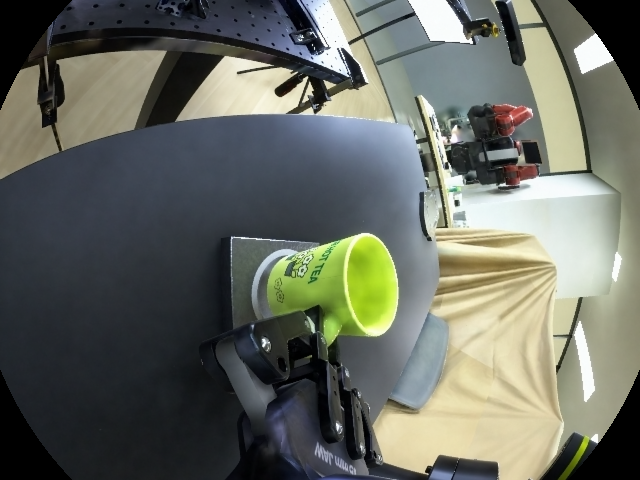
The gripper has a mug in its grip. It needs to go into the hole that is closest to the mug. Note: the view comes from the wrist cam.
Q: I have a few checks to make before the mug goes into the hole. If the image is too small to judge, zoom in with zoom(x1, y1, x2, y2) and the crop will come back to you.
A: zoom(210, 190, 420, 400)
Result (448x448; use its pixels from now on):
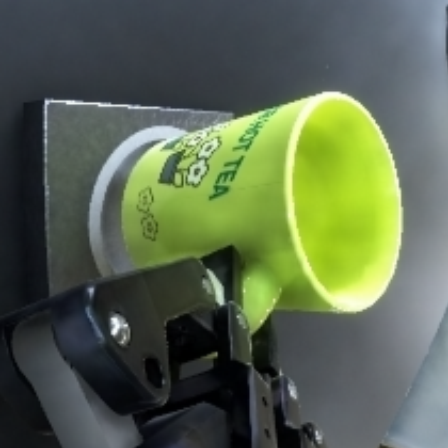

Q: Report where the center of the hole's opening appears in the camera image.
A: (166, 218)

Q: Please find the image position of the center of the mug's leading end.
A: (188, 219)

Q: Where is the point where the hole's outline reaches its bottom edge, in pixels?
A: (156, 296)

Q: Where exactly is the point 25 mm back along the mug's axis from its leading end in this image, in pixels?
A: (224, 216)

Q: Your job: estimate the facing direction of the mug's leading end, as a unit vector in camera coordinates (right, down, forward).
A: [-0.73, 0.22, 0.65]

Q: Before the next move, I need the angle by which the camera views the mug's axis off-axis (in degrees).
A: 42

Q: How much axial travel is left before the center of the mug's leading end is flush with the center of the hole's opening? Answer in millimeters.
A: 18.1 mm

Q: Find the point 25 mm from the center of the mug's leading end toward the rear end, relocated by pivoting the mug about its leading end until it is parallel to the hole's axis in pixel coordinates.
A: (226, 224)

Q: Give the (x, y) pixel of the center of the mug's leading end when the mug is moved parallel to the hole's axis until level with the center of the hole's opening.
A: (164, 216)

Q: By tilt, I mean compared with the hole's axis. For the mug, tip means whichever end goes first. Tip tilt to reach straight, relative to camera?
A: 4° toward the camera.

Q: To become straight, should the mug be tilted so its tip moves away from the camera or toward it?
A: It should be tilted so its tip moves toward the camera.

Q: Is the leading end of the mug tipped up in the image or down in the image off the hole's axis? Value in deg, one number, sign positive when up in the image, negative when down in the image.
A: -9
